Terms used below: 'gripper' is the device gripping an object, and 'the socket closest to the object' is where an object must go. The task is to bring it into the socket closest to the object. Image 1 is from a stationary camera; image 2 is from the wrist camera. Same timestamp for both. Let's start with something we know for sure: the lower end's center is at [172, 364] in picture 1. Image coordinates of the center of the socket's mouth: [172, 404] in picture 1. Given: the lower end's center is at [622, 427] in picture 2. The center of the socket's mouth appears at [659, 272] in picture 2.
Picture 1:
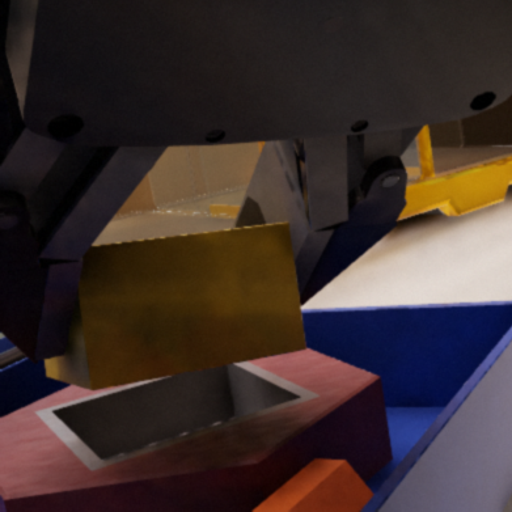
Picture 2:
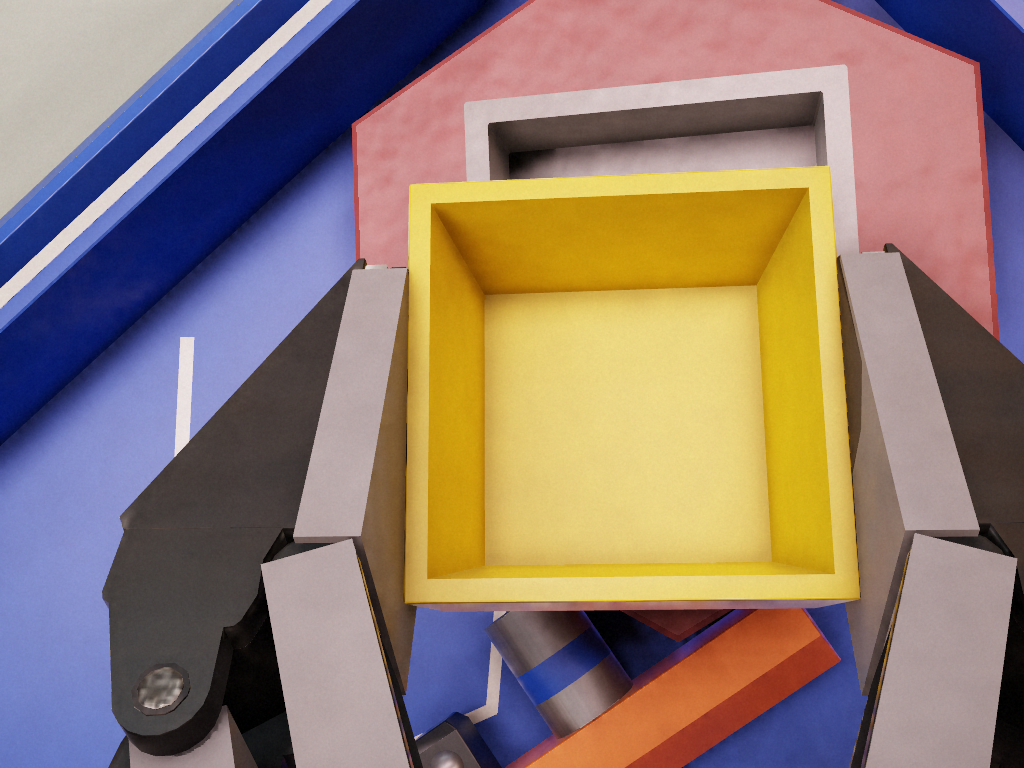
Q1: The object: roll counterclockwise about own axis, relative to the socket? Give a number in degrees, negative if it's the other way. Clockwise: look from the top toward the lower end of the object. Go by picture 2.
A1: -1
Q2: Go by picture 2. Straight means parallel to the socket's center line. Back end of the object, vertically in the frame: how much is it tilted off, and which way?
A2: 9°, up
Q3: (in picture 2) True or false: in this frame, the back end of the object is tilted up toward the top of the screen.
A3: True
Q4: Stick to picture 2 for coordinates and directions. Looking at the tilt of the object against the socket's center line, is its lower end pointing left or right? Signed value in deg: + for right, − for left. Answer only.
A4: -5
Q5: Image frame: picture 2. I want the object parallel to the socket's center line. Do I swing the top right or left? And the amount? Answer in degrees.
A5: 5° left
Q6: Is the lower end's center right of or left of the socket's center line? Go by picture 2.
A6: Left
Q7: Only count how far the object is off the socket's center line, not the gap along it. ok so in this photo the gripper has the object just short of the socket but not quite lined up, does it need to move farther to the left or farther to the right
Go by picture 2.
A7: farther to the right
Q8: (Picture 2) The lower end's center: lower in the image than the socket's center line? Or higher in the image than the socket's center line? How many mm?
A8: 22.7 mm lower
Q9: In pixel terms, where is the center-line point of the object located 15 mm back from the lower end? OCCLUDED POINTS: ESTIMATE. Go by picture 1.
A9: [162, 298]
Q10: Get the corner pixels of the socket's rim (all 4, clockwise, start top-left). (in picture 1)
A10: [51, 410], [226, 360], [301, 397], [103, 461]
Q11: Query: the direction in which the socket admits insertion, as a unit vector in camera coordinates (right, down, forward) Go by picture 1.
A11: [0.13, 0.97, 0.19]
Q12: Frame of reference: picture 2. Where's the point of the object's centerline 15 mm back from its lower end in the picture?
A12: [622, 404]
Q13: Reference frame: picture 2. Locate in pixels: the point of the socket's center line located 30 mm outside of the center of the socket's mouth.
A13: [644, 230]
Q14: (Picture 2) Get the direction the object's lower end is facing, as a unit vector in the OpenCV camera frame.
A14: [0.10, 0.22, 0.97]
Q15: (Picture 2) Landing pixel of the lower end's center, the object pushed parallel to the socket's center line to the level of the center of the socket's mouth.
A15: [632, 431]
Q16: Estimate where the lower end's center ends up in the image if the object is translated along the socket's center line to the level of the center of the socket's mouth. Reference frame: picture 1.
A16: [185, 432]
